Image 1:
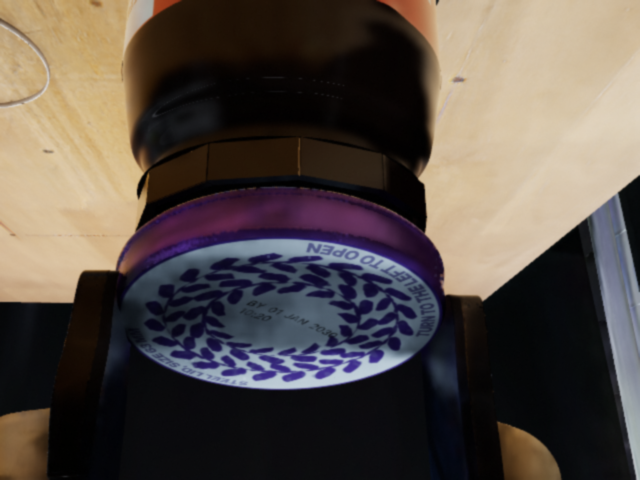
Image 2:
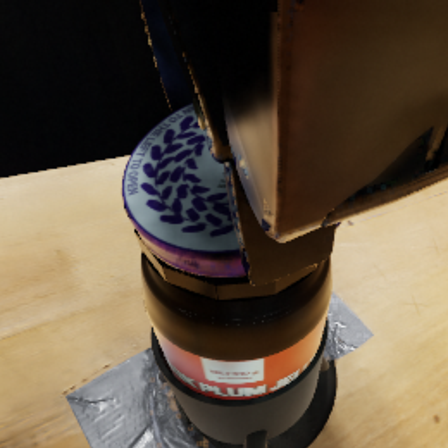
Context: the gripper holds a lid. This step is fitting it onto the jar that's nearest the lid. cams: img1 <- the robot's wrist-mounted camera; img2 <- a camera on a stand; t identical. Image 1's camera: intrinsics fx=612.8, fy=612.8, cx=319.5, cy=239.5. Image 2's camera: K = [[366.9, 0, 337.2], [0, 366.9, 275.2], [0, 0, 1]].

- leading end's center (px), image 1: (282, 289)
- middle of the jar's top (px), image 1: (283, 239)
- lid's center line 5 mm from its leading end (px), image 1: (282, 310)
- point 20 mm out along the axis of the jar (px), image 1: (282, 333)
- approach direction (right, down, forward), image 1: [-0.01, -0.94, 0.35]
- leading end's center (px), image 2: (246, 182)
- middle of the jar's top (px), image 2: (238, 209)
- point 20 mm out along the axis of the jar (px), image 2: (235, 154)
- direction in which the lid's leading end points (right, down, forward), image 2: [0.06, 0.50, 0.86]
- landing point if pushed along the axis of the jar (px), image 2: (247, 207)
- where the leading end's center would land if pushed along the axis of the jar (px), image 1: (283, 244)
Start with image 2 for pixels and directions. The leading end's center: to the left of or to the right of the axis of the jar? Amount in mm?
right, 2.8 mm
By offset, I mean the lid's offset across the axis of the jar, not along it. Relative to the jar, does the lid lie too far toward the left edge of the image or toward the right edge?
It lies too far toward the right edge.
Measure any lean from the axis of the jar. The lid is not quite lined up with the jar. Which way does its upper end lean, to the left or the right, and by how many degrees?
To the left, 14°
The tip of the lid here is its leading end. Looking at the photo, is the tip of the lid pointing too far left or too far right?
It's pointing too far right.
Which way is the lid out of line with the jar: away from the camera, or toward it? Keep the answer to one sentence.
It is out of line away from the camera.
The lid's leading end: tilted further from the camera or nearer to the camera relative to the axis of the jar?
further
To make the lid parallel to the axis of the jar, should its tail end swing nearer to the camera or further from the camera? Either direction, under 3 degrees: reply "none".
further
